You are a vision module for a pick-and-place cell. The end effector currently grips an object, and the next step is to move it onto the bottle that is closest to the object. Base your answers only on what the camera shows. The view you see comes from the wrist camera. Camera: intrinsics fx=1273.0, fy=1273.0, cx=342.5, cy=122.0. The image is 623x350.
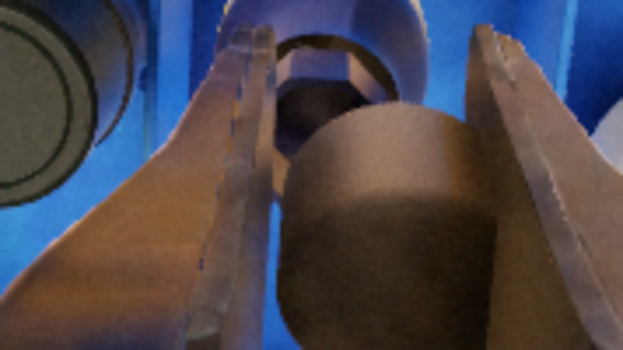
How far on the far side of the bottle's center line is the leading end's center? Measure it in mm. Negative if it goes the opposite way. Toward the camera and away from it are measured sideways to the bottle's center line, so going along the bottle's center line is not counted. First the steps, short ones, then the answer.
Leading end at [394, 199], bottle at [316, 147]
Gap along the axis ≈ 23.7 mm
Pushed straight on, it lands at [388, 137]
Its miss has a component of 8.3 px toward the camera
Scale that way ≈ 6.88 px/mm
Offset = 8.3 / 6.88 = 1.2 mm
=> -1.2
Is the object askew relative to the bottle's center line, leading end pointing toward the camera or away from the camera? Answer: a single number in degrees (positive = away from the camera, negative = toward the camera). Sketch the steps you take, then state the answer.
Leading end at [394, 199]
10 mm back along its center line: [398, 248]
If it were straight, that would be at [398, 231]
The difference has a component of 18.1 px away from the camera
At about 8.2 px/mm, that's 18.1 / 8.2 = 2.2 mm
Its rear end leans asin(2.2 / 10) = 13° that way, so its leading end points toward the camera
=> -13
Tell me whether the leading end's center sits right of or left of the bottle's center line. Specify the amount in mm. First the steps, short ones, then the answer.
Leading end at [394, 199], bottle at [316, 147]
Gap along the axis ≈ 23.7 mm
Pushed straight on, it lands at [388, 137]
Its miss has a component of 72.3 px right
Scale that way ≈ 7.25 px/mm
Offset = 72.3 / 7.25 = 10.0 mm
=> 10.0 mm right
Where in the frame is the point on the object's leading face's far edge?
[394, 289]
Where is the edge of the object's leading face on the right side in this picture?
[507, 197]
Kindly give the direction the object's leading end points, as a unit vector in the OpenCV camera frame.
[0.00, -0.50, 0.86]
